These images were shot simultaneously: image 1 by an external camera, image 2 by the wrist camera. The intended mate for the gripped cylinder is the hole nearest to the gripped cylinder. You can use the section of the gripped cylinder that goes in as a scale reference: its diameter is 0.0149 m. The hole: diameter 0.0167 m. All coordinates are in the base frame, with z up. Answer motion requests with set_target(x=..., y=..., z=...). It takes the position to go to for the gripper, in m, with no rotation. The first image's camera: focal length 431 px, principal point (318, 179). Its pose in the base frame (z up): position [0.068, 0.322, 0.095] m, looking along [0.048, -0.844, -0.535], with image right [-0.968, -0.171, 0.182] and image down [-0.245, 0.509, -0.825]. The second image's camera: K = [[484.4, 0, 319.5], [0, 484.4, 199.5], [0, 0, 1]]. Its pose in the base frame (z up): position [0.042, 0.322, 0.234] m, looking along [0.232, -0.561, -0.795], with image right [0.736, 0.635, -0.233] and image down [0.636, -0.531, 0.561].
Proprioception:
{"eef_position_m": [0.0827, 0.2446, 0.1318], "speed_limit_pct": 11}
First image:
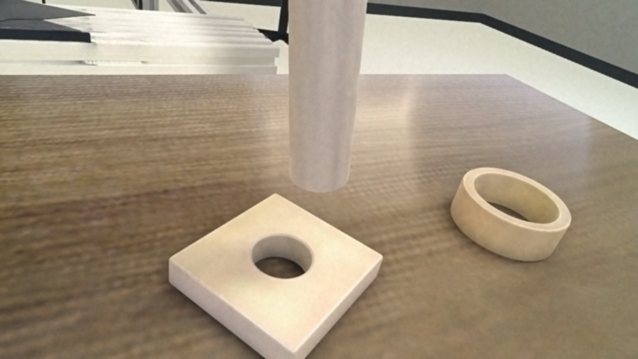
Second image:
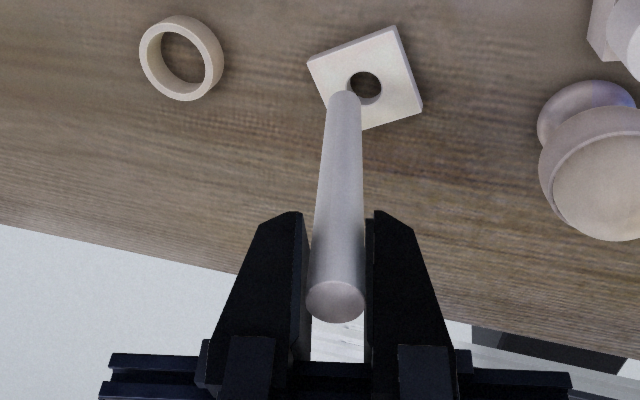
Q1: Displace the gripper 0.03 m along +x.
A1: set_target(x=0.1127, y=0.2446, z=0.1318)
